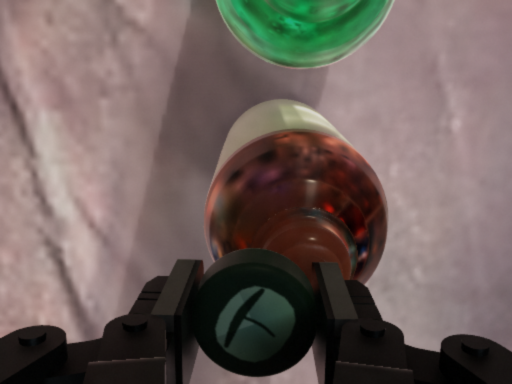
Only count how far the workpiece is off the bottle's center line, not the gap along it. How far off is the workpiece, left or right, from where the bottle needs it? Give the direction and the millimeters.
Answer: 14 mm left

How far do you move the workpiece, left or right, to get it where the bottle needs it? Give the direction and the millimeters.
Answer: 14 mm right

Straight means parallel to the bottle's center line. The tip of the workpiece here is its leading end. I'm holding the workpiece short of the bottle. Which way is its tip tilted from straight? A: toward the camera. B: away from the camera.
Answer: B

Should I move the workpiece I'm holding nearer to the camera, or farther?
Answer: I should move it nearer.

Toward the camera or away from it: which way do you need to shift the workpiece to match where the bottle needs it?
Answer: Toward

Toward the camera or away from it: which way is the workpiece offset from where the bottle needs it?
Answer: Away
